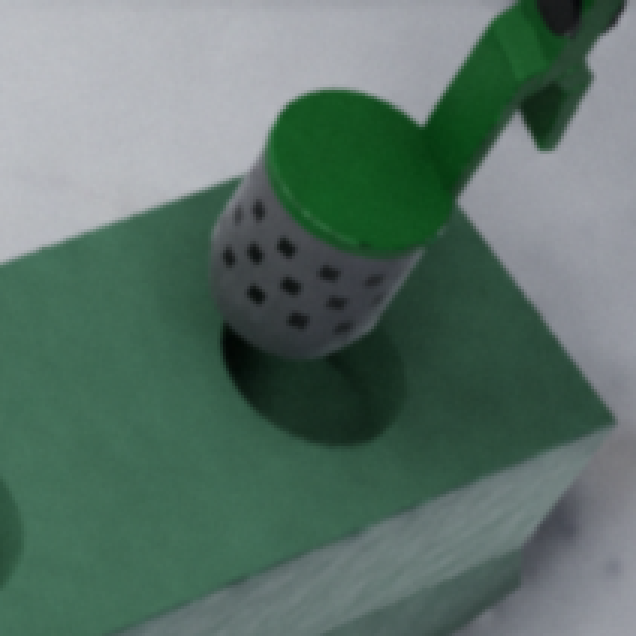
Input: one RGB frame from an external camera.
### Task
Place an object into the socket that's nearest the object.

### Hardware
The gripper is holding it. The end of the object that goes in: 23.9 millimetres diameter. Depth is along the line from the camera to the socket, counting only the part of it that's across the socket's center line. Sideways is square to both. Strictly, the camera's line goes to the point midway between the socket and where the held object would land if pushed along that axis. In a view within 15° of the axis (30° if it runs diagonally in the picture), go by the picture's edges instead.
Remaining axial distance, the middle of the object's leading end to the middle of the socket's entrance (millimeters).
11 mm
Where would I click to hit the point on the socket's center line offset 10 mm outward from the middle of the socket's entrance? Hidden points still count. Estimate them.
(344,318)
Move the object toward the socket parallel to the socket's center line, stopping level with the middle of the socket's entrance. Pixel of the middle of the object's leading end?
(249,343)
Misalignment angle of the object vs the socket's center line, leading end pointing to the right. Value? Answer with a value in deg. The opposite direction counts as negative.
0.6
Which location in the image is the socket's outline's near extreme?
(272,424)
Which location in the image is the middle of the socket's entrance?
(314,362)
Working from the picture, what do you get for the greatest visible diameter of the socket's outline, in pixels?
200 px
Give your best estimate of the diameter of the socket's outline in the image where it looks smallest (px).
147 px
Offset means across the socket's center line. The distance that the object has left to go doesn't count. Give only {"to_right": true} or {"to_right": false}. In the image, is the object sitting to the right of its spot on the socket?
{"to_right": false}
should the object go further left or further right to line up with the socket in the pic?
further right
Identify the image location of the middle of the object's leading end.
(280,296)
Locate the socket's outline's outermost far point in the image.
(355,301)
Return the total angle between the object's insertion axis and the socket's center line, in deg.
0.7°
